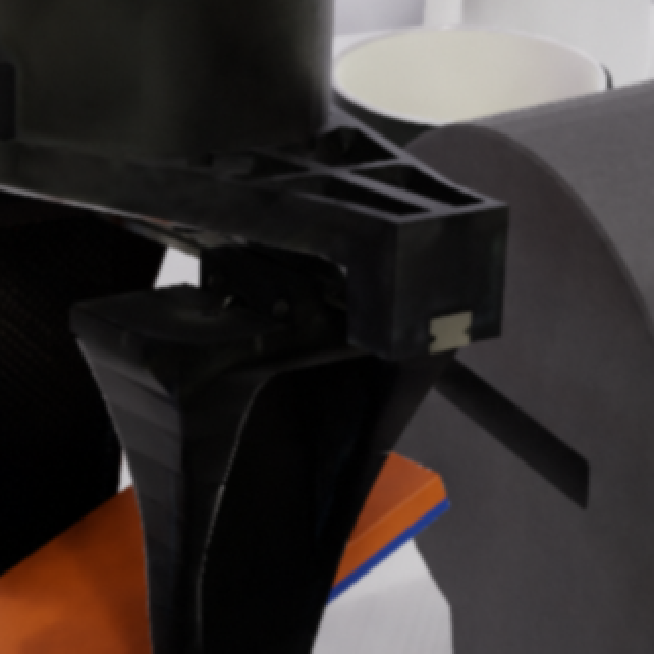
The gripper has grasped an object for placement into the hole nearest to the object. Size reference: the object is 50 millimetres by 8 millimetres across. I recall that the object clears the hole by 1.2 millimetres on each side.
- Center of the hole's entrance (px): (506, 423)
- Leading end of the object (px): (355, 445)
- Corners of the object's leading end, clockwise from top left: (264, 386), (441, 472), (453, 508), (277, 420)
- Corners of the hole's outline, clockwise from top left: (433, 340), (589, 462), (586, 512), (432, 387)
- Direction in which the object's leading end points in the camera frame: [0.68, -0.52, 0.52]
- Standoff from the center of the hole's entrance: 34.0 mm
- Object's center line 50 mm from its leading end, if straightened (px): (87, 527)
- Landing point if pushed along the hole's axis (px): (515, 395)
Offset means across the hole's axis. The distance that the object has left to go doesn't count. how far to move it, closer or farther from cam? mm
farther, 6.2 mm
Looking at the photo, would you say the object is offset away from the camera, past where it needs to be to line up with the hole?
No
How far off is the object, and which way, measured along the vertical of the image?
4.4 mm toward the top
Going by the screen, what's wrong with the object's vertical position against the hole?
It's high
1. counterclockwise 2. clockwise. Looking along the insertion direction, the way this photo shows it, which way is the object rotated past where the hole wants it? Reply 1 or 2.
1
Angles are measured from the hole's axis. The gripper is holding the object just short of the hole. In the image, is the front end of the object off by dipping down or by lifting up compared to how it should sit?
up
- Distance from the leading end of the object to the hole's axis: 7.6 mm
